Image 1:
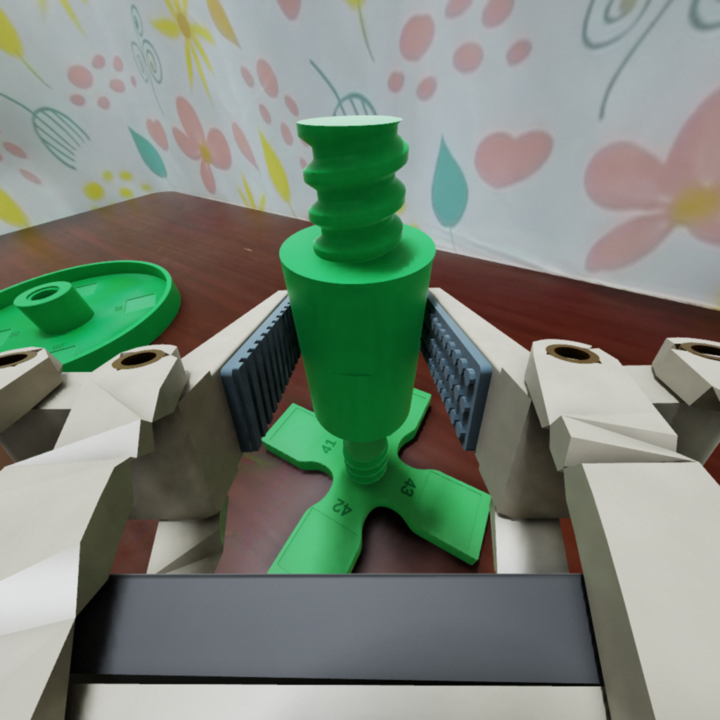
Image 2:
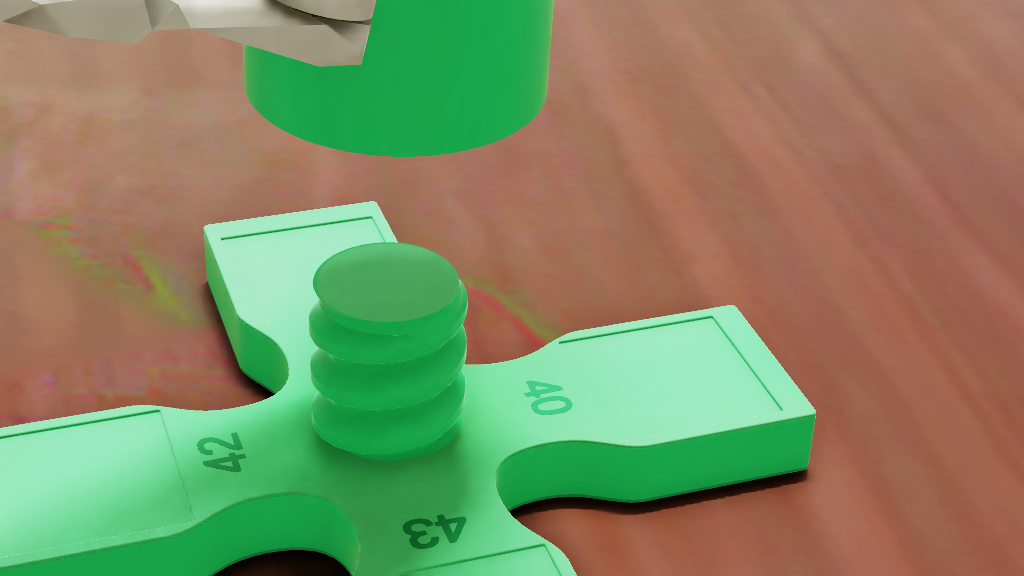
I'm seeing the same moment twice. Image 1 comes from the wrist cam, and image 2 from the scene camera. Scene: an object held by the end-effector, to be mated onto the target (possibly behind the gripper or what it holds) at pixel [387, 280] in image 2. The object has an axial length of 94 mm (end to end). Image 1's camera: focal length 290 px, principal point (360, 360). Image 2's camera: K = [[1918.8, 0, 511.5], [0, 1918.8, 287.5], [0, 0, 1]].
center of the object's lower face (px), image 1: (361, 398)
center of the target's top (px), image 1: (364, 441)
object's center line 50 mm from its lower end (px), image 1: (358, 299)
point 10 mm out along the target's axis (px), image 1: (363, 430)
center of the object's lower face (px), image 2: (396, 81)
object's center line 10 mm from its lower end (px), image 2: (398, 15)
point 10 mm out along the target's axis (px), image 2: (386, 222)
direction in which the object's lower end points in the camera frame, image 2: [-0.05, 0.83, 0.55]
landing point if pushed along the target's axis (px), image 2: (396, 275)
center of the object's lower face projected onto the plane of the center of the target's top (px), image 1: (364, 437)
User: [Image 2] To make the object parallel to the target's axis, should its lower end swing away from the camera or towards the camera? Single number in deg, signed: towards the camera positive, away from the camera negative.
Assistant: 0
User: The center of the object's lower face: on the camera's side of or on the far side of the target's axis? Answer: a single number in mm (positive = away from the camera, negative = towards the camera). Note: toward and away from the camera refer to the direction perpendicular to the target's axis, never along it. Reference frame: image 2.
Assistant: +1
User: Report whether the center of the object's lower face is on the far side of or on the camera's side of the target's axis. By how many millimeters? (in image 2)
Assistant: far side, 1 mm
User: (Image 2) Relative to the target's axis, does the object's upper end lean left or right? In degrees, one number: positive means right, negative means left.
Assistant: +1
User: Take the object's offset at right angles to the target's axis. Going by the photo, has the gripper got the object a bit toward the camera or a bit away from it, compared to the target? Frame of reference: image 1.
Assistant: A bit away from the camera, 2 mm.
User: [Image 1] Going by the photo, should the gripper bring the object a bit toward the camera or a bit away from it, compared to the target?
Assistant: A bit toward the camera, 2 mm.
